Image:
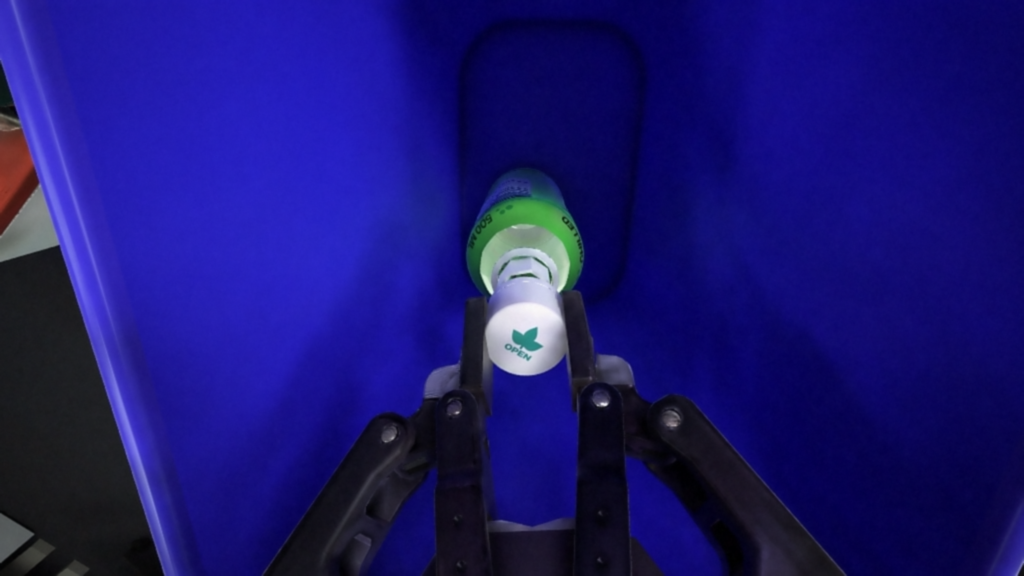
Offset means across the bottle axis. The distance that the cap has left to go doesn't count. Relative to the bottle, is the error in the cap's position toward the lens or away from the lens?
Toward the lens
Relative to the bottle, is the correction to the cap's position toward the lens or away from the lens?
Away from the lens
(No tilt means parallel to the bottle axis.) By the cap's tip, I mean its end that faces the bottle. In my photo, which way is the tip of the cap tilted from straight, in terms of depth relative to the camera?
Toward the camera
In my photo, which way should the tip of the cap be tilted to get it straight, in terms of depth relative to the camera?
Away from the camera
